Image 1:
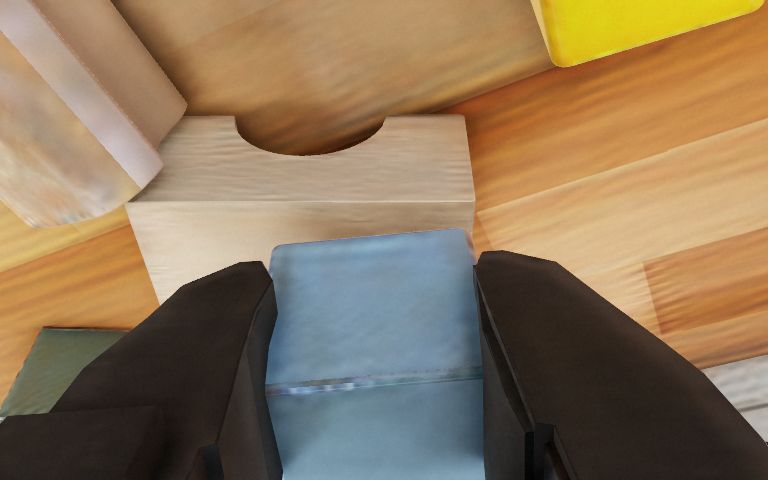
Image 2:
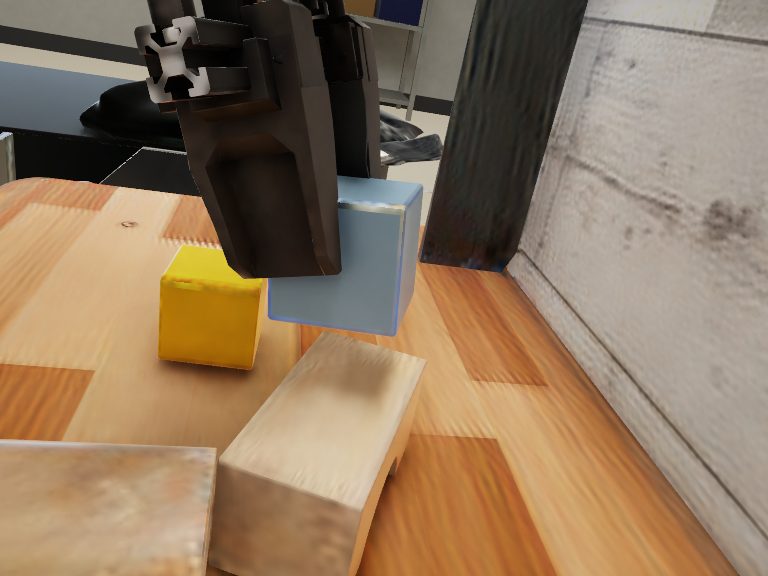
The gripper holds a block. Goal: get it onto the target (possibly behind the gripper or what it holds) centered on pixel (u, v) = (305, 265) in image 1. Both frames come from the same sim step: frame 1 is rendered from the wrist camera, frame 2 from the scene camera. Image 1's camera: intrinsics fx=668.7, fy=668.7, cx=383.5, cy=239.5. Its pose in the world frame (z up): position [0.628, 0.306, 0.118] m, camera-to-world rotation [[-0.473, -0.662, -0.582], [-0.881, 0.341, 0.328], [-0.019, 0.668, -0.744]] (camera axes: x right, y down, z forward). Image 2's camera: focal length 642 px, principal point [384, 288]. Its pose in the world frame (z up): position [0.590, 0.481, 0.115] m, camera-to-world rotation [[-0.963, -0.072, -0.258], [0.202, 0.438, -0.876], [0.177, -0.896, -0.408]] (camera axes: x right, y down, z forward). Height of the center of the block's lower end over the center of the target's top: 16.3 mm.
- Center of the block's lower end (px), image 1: [379, 308]
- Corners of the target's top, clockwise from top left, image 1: [119, 202], [477, 200], [466, 319], [161, 318]
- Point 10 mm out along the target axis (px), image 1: [299, 304]
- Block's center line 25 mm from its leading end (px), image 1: [384, 434]
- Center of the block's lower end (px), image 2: [345, 307]
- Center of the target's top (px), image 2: [340, 400]
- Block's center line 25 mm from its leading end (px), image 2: [351, 206]
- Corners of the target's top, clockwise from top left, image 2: [324, 328], [428, 358], [363, 510], [215, 459]
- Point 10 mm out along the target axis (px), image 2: [346, 363]
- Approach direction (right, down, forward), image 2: [-0.18, 0.90, 0.41]
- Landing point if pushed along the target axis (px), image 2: [335, 364]
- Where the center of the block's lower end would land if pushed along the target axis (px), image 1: [381, 240]
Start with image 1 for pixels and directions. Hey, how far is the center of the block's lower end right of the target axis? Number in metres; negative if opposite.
0.0134
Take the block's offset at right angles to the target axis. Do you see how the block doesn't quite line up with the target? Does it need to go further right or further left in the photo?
It needs to go further left.
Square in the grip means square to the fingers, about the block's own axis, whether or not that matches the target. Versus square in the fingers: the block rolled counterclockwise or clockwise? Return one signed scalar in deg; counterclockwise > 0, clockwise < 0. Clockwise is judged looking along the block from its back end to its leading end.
1
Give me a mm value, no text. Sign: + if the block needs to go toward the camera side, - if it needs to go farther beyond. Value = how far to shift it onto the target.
-7.8
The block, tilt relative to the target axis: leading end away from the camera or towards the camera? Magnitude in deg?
Away, 7°
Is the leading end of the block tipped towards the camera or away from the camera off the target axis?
Away
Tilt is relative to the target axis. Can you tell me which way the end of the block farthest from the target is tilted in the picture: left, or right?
Right
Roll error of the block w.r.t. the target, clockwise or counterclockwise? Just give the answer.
Counterclockwise
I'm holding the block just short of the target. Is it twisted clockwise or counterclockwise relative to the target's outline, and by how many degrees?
Counterclockwise, 4 degrees.
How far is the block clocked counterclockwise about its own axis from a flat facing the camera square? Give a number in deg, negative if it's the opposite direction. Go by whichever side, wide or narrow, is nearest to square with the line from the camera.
4
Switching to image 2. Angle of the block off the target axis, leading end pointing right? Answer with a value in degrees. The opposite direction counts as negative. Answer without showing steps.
6
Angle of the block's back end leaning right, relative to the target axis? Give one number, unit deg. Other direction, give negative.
-6
